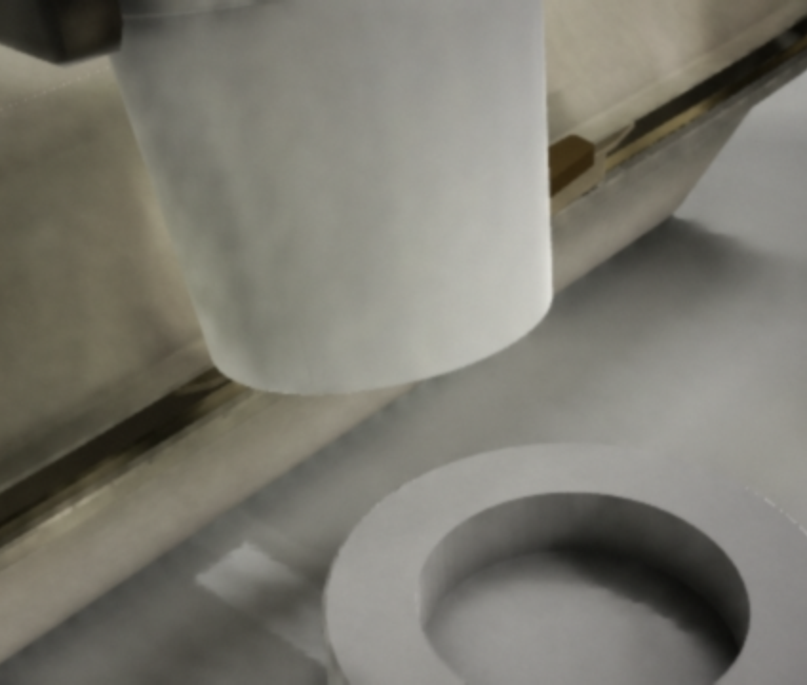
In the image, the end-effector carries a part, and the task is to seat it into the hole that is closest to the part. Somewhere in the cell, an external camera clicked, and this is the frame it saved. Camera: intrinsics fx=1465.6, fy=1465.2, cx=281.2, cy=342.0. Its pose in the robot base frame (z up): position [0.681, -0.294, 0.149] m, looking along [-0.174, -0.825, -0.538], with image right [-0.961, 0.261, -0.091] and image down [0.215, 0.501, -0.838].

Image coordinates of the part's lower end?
(379, 319)
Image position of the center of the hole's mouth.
(579, 595)
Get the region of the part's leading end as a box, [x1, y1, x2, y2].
[211, 256, 553, 396]
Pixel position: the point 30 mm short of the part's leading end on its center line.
(327, 41)
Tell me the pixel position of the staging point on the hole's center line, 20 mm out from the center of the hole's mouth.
(582, 464)
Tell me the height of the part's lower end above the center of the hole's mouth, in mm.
41.7 mm
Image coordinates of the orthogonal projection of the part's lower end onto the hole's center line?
(586, 302)
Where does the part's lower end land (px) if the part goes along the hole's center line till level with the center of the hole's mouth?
(398, 609)
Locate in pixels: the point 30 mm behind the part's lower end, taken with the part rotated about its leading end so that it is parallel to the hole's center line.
(362, 53)
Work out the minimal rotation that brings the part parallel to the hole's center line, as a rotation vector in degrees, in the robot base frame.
[-12, -3, 0]
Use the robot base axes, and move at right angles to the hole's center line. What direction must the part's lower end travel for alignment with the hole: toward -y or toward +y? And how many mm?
+y, 5.5 mm
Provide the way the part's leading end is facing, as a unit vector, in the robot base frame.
[-0.06, 0.21, -0.98]
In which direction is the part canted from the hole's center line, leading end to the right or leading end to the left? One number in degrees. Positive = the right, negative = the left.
7
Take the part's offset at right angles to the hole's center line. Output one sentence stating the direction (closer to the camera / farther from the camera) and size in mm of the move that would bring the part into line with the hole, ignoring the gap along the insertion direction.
Move it 2.6 mm farther from the camera.
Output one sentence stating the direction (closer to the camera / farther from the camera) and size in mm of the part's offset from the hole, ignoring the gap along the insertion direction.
The part is 2.6 mm closer to the camera.
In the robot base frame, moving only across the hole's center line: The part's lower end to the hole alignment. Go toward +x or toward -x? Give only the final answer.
-x
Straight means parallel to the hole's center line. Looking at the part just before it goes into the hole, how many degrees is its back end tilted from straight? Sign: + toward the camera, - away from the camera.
-10°
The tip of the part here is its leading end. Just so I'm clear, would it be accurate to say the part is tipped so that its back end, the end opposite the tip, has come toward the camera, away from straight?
No
